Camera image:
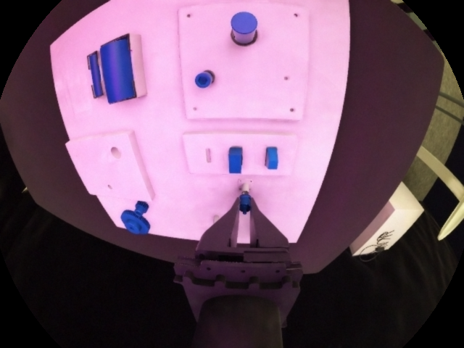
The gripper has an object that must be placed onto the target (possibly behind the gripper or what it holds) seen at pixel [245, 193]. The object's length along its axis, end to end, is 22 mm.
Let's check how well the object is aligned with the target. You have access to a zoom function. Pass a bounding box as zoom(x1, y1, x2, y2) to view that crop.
zoom(200, 150, 300, 250)
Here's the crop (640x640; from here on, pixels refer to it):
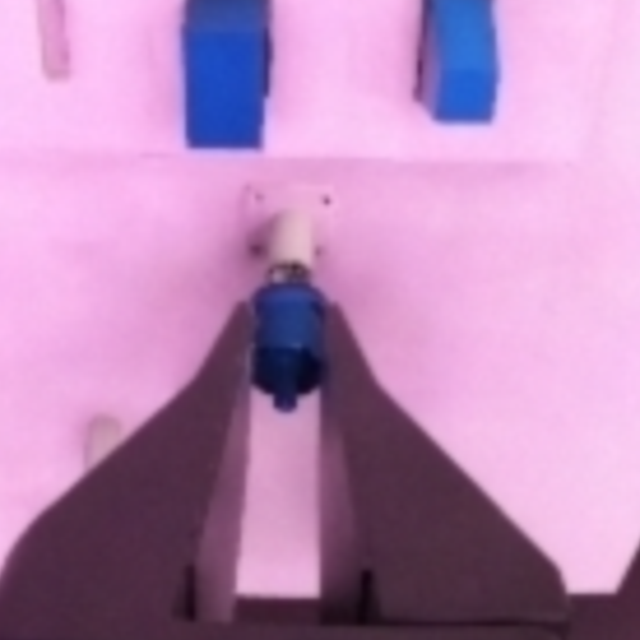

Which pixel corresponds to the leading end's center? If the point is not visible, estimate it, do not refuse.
(288, 308)

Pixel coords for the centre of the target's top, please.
(289, 278)

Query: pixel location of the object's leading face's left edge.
(246, 307)

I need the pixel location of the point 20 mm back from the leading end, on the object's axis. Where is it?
(285, 397)

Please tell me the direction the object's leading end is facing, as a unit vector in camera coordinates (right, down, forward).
[0.08, -0.59, 0.80]

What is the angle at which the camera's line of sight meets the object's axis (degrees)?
44.8°

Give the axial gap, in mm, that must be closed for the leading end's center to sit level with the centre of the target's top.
11.8 mm

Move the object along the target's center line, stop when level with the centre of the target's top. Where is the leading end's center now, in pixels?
(289, 262)

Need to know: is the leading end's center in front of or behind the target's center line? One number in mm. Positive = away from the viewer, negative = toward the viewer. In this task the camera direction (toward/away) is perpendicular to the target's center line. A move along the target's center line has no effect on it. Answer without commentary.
-4.0

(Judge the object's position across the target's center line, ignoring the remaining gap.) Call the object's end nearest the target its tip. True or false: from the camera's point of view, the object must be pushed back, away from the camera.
True
